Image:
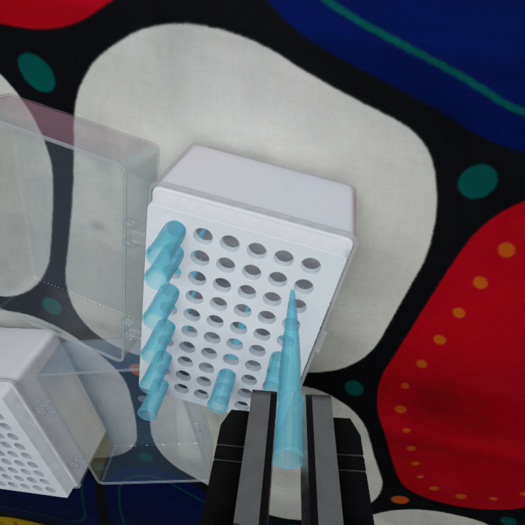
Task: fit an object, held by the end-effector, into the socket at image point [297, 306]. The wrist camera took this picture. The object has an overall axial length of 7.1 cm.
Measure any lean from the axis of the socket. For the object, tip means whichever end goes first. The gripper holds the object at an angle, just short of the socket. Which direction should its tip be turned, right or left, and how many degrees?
Right, 6 degrees

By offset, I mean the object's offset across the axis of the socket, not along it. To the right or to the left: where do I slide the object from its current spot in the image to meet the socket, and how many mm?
To the right, 3.0 mm

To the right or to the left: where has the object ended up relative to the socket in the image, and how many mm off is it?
To the left, 3.0 mm

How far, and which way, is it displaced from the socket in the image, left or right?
3.0 mm left

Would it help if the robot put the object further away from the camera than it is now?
Yes

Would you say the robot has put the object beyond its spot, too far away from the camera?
No
